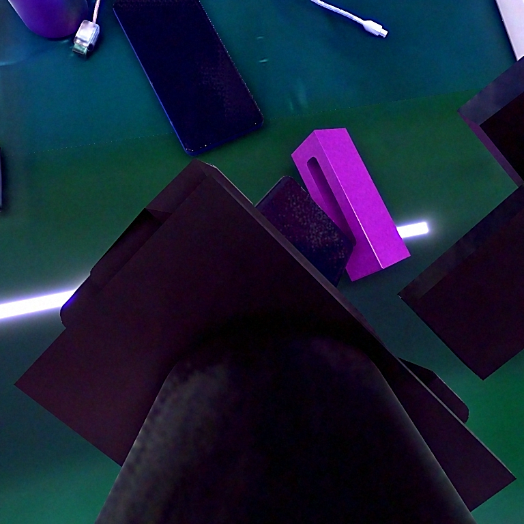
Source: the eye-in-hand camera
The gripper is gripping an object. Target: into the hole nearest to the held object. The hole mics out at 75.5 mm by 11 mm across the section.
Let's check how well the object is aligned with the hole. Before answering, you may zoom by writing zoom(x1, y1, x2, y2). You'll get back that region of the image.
zoom(220, 100, 390, 270)
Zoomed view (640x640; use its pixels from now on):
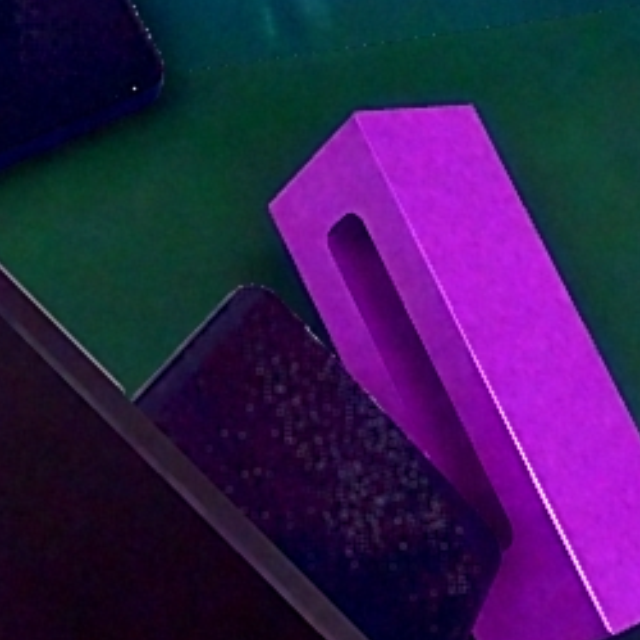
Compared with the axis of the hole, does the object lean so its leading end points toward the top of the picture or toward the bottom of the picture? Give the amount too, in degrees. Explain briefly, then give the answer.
Leading end at [374, 420]
30 mm back along its center line: [318, 505]
If it were straight, that would be at [259, 451]
The difference has a component of 66.4 px toward the bottom of the picture
At about 5.69 px/mm, that's 66.4 / 5.69 = 11.7 mm
Its tail end leans asin(11.7 / 30) = 23° that way, so its leading end points toward the top of the picture
Answer: 23° up
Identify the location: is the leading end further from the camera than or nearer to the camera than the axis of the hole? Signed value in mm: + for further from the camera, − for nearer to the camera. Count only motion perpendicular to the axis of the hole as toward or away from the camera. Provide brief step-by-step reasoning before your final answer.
Leading end at [374, 420], hole at [417, 383]
Gap along the axis ≈ 18.1 mm
Pushed straight in, it lands at [436, 404]
Its miss has a component of 13.4 px nearer to the camera
Scale that way ≈ 3.86 px/mm
Offset = 13.4 / 3.86 = 3.5 mm
Answer: -3.5
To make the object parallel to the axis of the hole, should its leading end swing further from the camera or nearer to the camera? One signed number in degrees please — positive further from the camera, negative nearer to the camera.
-16
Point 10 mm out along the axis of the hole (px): [384, 392]
